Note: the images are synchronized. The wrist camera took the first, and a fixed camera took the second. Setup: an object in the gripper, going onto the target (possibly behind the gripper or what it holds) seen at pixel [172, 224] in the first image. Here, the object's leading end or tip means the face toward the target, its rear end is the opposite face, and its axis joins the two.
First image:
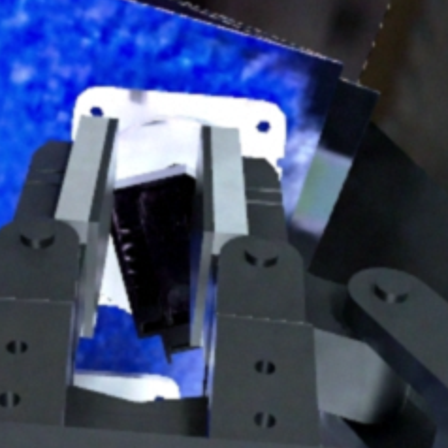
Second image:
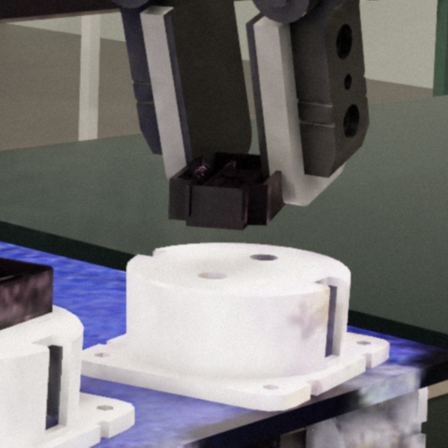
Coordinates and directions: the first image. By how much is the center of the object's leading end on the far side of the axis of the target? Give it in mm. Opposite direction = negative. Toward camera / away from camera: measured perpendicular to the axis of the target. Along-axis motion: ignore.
3.1
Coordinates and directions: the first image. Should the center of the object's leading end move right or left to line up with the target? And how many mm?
right, 0.6 mm
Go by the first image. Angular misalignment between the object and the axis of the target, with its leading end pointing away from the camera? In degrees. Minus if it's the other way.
-1
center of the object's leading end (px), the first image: (168, 256)
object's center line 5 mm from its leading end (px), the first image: (168, 264)
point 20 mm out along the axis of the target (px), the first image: (172, 253)
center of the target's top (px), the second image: (238, 266)
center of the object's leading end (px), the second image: (230, 209)
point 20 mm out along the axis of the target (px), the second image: (242, 160)
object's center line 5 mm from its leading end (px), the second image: (231, 182)
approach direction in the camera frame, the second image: [-0.04, 0.99, 0.14]
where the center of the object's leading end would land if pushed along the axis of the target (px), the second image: (228, 269)
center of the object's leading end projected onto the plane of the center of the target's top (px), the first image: (169, 239)
